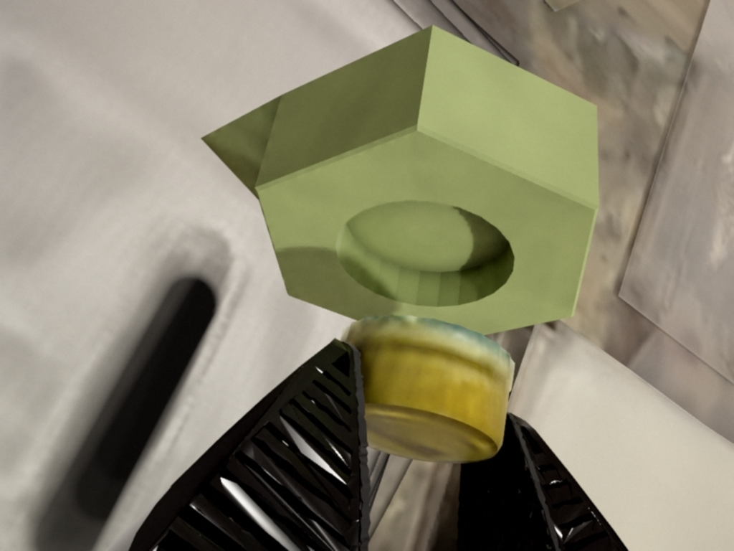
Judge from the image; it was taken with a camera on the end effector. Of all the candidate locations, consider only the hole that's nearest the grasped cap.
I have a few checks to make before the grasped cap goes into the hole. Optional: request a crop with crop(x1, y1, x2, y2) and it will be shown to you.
crop(220, 121, 650, 551)
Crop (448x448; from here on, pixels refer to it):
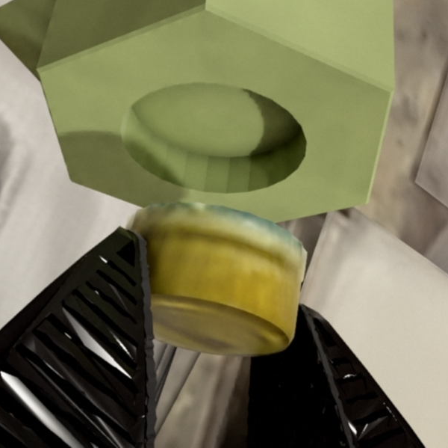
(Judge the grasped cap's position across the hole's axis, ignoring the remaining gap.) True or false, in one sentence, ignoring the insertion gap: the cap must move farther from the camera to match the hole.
True, it must move farther from the camera.
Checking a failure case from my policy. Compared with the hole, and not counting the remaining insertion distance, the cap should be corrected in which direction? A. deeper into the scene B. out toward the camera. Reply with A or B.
A
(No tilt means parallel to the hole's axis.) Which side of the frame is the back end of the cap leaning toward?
Left
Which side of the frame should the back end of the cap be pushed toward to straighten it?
Right
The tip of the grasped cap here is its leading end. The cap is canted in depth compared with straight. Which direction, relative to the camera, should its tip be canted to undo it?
Away from the camera
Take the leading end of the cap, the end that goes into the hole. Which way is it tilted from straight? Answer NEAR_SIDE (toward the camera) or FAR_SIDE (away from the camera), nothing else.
NEAR_SIDE
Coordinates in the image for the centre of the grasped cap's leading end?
(214, 243)
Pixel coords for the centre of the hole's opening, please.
(212, 142)
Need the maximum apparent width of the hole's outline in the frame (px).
187
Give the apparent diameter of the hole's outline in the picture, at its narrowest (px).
109
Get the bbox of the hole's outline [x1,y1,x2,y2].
[120, 82, 306, 193]
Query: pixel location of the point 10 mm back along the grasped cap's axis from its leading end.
(203, 304)
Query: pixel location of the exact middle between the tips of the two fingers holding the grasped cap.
(201, 273)
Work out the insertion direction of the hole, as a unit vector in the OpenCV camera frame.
[0.14, -0.82, 0.56]
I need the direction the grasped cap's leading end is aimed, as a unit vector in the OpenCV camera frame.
[0.20, -0.87, 0.45]
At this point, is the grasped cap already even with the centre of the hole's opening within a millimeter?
No
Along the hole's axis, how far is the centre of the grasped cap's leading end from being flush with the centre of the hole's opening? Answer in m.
0.0216 m
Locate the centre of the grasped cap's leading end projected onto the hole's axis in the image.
(197, 253)
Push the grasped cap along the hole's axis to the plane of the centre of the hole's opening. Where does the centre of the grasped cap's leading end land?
(227, 131)
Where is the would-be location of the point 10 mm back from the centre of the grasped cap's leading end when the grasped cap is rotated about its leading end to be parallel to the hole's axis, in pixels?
(207, 302)
